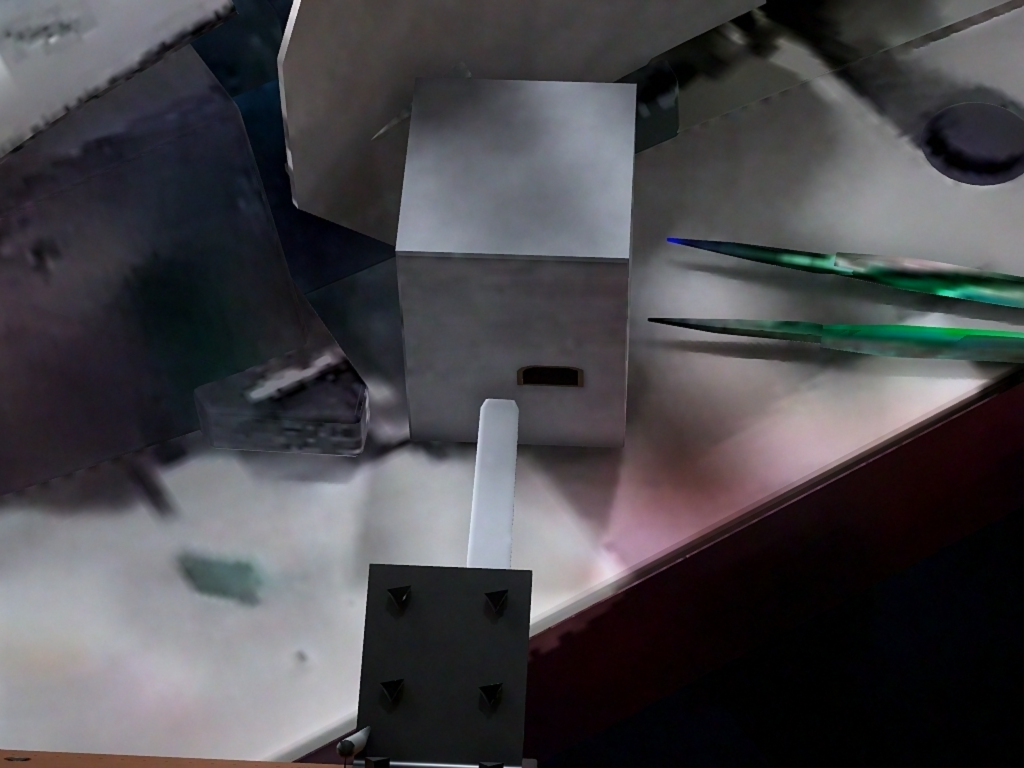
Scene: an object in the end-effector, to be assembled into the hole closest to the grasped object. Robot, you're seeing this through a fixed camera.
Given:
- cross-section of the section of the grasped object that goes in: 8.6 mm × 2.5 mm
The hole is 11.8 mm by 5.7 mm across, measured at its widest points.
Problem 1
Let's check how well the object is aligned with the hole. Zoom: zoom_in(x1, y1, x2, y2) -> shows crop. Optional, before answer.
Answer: zoom_in(380, 300, 650, 570)
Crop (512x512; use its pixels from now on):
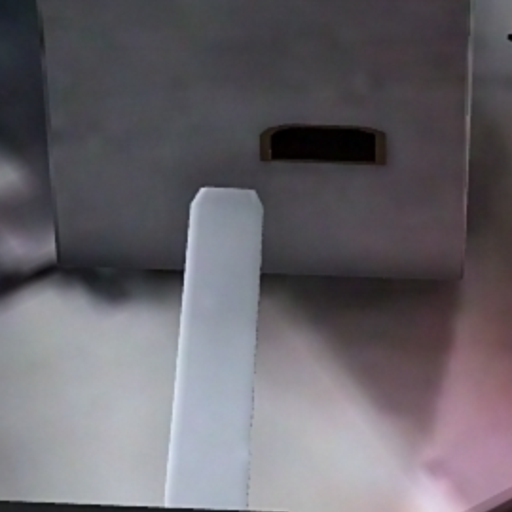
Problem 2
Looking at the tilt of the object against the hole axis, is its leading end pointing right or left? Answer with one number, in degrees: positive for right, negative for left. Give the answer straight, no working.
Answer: -1
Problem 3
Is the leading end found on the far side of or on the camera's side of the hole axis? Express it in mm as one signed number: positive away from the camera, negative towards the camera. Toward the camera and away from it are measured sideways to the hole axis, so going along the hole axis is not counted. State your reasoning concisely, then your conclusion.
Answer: Leading end at (228, 191), hole at (322, 144)
Gap along the axis ≈ 8.7 mm
Pushed straight in, it lands at (233, 130)
Its miss has a component of 7.6 px towards the camera
Scale that way ≈ 5.63 px/mm
Offset = 7.6 / 5.63 = 1.3 mm
Answer: -1.3
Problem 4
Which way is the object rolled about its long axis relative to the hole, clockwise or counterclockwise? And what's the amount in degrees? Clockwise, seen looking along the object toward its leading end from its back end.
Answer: Clockwise, 1°
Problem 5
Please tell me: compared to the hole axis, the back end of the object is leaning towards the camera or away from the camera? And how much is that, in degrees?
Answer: Away, 16°
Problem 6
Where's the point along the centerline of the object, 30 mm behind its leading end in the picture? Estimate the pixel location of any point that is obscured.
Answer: (212, 447)
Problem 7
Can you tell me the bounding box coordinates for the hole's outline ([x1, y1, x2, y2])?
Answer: [270, 127, 375, 162]
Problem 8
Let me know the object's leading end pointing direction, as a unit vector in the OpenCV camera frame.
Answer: [0.05, -0.92, 0.38]
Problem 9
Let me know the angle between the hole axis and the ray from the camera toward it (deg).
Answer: 51°
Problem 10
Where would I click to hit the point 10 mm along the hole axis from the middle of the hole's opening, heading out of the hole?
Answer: (318, 214)
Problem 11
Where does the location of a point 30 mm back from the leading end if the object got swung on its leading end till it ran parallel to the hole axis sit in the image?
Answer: (210, 410)
